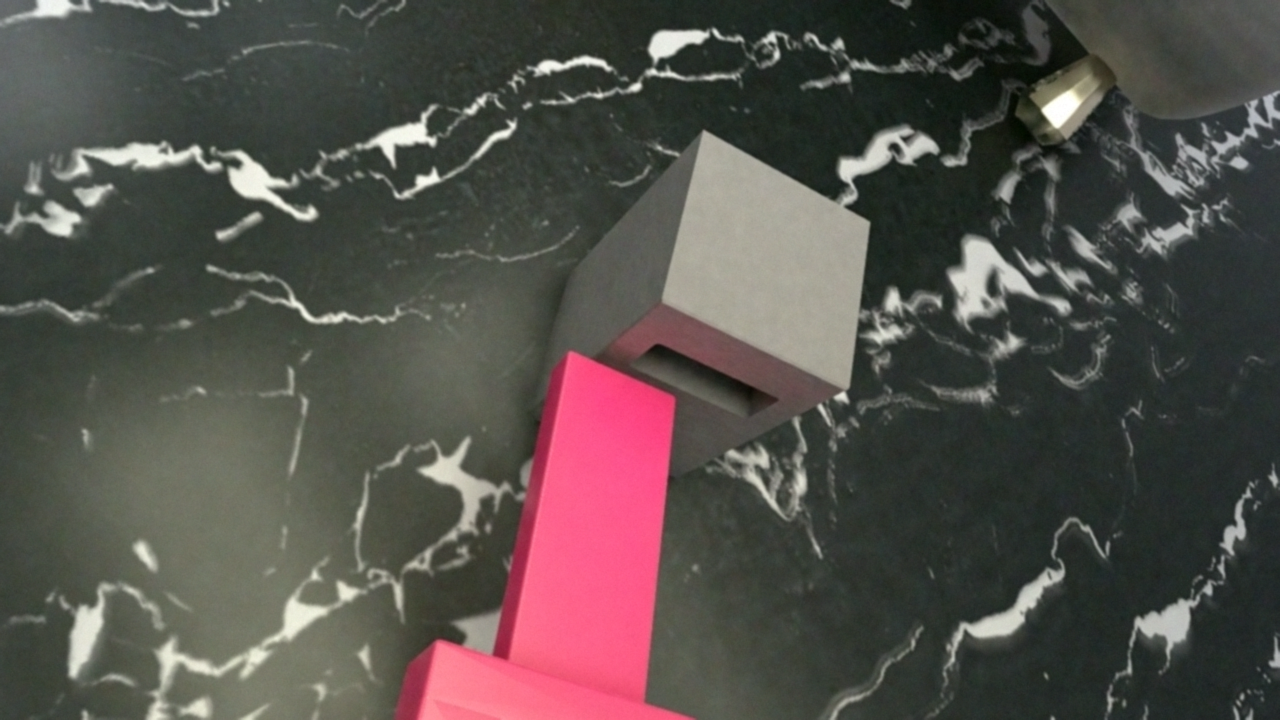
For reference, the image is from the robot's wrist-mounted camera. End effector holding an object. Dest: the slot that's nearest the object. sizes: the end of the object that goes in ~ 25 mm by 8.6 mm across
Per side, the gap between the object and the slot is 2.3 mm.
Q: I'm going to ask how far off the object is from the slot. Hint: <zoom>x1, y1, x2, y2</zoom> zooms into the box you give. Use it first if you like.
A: <zoom>240, 20, 940, 720</zoom>
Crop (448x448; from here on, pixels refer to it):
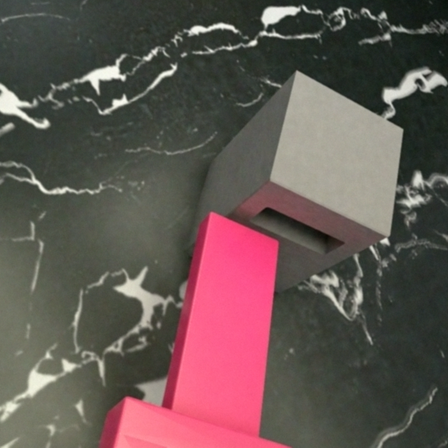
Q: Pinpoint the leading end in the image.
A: (239, 232)
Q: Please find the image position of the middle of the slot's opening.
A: (297, 232)
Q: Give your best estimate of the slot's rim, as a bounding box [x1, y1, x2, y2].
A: [248, 206, 346, 255]
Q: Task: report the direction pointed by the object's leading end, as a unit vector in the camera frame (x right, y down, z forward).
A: [0.11, -0.77, 0.63]
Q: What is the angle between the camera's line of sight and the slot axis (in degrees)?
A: 62°
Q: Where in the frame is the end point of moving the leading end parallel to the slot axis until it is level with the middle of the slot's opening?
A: (242, 219)
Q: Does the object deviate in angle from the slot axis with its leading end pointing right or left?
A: Left
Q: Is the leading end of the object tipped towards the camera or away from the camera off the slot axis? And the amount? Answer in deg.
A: Away, 10°
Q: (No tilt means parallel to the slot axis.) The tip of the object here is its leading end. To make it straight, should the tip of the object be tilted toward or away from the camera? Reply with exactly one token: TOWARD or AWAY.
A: TOWARD
